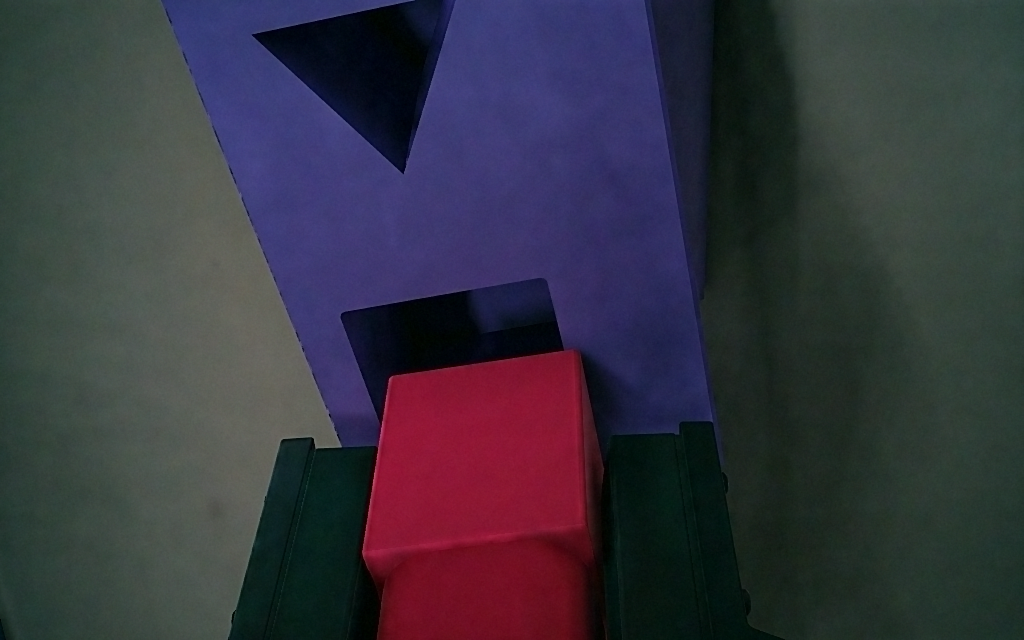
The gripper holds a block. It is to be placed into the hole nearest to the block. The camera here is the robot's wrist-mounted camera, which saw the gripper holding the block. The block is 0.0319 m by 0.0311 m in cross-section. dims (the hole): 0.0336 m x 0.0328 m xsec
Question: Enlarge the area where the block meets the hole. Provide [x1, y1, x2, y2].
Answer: [270, 100, 810, 640]
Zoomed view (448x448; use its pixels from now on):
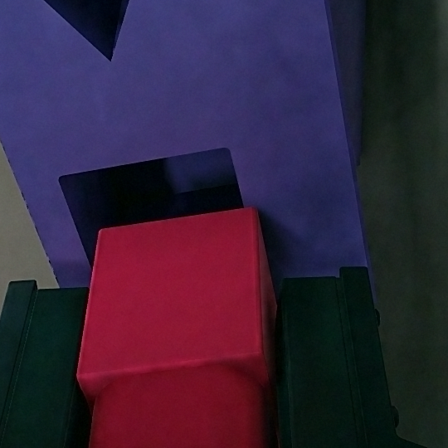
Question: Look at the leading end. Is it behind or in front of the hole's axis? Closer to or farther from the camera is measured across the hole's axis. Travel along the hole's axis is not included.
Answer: Behind
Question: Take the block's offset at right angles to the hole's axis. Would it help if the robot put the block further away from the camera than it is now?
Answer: No
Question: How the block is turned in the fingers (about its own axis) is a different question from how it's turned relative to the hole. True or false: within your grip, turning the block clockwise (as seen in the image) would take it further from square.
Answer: False
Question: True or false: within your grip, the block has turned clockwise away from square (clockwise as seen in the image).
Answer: False
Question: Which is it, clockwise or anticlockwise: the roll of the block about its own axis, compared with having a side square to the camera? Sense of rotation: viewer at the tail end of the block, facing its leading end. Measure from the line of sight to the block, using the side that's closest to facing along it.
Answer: Anticlockwise
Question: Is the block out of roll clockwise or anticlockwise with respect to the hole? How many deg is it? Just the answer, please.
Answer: 1° clockwise
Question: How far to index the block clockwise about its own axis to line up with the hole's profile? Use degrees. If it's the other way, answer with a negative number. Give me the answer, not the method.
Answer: -1
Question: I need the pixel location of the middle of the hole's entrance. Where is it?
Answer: (163, 231)
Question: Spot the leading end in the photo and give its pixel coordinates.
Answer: (192, 279)
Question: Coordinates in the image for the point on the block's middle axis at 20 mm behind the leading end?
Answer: (190, 350)
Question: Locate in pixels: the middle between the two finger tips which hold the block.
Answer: (188, 312)
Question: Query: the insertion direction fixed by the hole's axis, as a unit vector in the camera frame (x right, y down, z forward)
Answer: [0.02, -0.59, 0.81]
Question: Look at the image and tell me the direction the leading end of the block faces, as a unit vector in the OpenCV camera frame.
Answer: [0.02, -0.58, 0.81]
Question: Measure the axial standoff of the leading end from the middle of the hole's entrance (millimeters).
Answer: 1
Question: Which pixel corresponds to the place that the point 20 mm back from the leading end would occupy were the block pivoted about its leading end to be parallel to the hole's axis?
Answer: (190, 351)
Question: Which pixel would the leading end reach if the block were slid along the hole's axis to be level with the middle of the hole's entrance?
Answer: (192, 277)
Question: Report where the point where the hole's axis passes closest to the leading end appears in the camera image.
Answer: (163, 232)
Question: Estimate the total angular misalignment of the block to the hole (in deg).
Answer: 0
